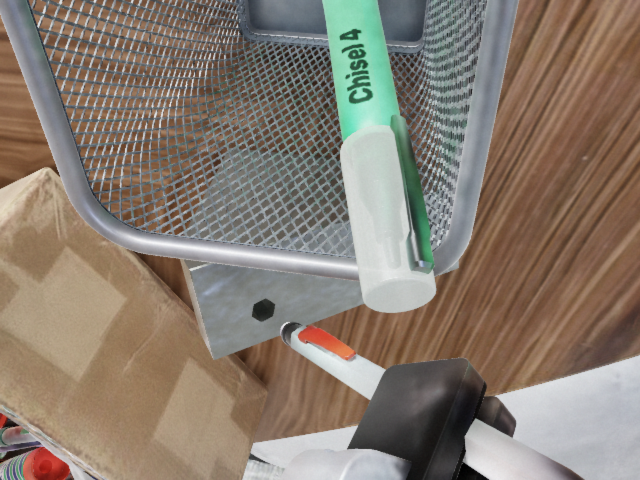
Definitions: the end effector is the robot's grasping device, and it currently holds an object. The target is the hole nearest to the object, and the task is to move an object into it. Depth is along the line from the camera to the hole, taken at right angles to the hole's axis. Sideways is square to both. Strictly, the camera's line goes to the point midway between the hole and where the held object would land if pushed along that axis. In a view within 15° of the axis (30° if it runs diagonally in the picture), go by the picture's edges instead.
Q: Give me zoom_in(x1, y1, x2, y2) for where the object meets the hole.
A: zoom_in(170, 200, 370, 400)
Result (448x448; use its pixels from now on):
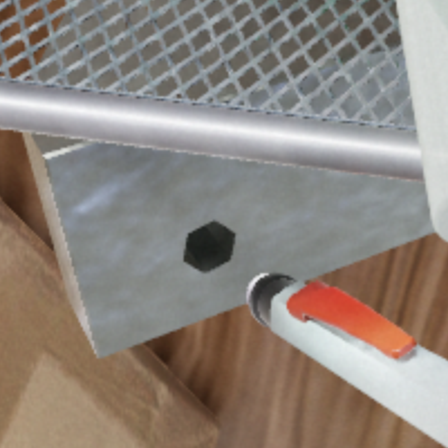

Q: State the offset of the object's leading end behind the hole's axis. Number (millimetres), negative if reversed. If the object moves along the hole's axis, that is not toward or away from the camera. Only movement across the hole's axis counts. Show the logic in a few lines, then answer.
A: Leading end at (265, 294), hole at (209, 247)
Gap along the axis ≈ 26.2 mm
Pushed straight in, it lands at (206, 217)
Its miss has a component of 25.6 px toward the viewer
Scale that way ≈ 5.14 px/mm
Offset = 25.6 / 5.14 = 5.0 mm
Answer: -5.0

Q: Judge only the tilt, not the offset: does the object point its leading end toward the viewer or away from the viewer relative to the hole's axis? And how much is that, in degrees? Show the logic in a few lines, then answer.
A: If it were straight, the object would be seen about 37° from end-on
It's seen about 24° from end-on
Its rear end leans 37 - 24 = 13° toward the viewer, so its leading end points away from the viewer
Answer: Away, 13°
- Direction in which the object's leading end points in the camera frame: [-0.40, -0.07, 0.91]
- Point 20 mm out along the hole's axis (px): (253, 306)
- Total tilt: 16°
